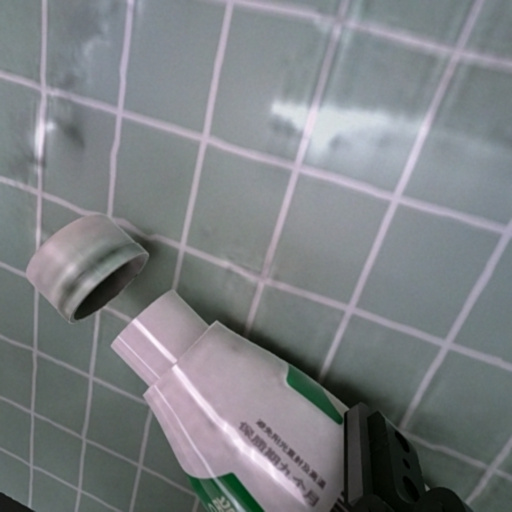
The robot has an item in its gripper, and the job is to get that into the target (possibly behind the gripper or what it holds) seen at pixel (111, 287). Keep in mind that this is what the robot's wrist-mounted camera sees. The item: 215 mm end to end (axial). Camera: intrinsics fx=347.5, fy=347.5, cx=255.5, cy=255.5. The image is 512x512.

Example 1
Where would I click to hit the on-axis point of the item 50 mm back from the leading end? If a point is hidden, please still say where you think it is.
[236, 412]
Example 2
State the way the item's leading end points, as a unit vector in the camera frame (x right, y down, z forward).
[-0.71, -0.71, 0.02]
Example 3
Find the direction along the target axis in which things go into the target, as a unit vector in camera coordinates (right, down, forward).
[-0.72, -0.70, 0.00]
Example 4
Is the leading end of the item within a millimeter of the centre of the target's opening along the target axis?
No
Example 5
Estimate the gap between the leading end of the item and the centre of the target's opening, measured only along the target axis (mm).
17.0 mm
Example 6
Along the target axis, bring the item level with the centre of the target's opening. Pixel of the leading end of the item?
[111, 286]
